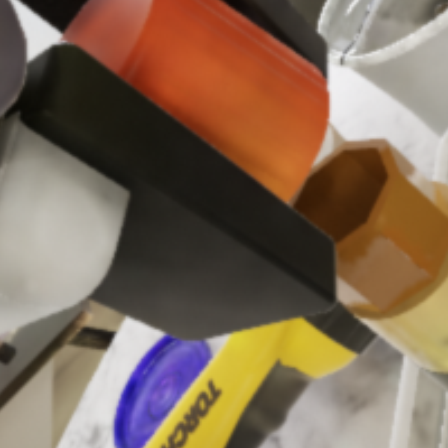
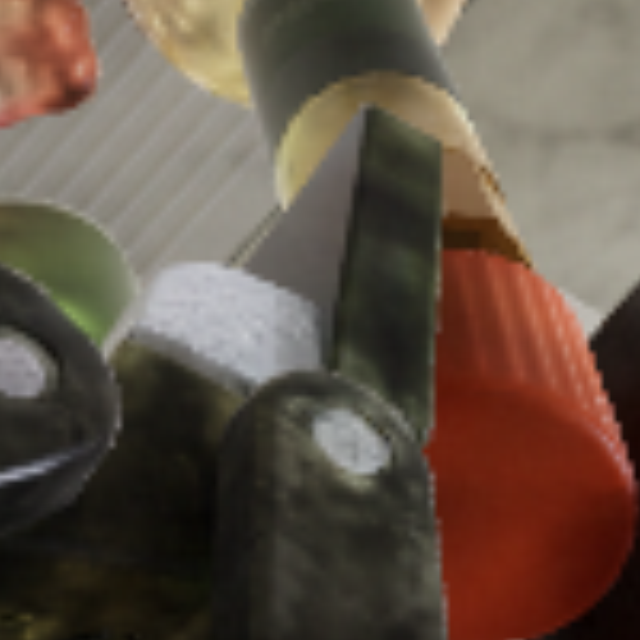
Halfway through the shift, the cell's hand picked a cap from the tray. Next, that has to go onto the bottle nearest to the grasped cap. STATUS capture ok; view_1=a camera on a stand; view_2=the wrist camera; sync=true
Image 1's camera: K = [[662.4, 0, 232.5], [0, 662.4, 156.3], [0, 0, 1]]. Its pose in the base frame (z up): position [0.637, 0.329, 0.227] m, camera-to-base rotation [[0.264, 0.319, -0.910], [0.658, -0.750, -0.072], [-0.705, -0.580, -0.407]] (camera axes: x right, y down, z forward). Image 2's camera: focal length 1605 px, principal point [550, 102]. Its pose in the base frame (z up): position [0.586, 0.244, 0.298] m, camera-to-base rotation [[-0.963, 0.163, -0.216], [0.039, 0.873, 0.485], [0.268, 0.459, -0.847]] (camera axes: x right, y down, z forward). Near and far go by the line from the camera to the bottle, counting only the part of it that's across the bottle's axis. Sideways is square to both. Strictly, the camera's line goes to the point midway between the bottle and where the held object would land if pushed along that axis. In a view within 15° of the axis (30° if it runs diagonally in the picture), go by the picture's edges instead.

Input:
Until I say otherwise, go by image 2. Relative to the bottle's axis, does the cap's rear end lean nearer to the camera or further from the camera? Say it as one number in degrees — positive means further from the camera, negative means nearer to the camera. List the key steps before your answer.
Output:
Leading end at [451, 371]
20 mm back along its center line: [469, 535]
If it were straight, that would be at [512, 542]
The difference has a component of 19.7 px nearer to the camera
At about 10.37 px/mm, that's 19.7 / 10.37 = 1.9 mm
Its rear end leans asin(1.9 / 20) = 5° that way, so its leading end points further from the camera
Final answer: -5
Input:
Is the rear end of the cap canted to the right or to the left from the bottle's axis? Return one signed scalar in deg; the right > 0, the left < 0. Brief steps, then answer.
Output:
Leading end at [451, 371]
20 mm back along its center line: [469, 535]
If it were straight, that would be at [512, 542]
The difference has a component of 37.6 px to the left
At about 14.4 px/mm, that's 37.6 / 14.4 = 2.6 mm
Its rear end leans asin(2.6 / 20) = 7° that way, so its leading end points to the right
Final answer: -7
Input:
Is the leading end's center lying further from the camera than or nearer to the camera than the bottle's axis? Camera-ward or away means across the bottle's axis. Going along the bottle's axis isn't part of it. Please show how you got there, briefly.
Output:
Image 2: leading end at [451, 371], bottle at [433, 298]
Image 1: leading end at [249, 150], bottle at [334, 198]
Let g be the gap along the axis, d the offset away from image 2's camera, and s the offset to the right in image 2
s ≈ -0.7 mm
In image 2 it looks 6.0 mm out along the axis: 0.6 g + 0.8 d = 6.0
In image 1 it looks 10.5 mm out along the axis: 0.84 g + 0.1 d + 0.54 s = 10.5
Solving: g = 13.2 mm, d = -2.4 mm
Final answer: Nearer
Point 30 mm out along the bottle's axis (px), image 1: [147, 36]
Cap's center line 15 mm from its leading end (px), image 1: [146, 78]
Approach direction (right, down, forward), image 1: [0.71, 0.58, 0.41]
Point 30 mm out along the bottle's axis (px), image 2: [517, 530]
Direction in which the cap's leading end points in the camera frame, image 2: [-0.12, -0.42, 0.90]
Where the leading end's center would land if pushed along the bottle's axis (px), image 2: [418, 281]
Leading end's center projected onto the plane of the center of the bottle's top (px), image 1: [326, 215]
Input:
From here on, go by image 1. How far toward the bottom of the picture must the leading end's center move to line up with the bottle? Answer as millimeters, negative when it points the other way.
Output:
-2.2
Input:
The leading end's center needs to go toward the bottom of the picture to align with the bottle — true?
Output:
No
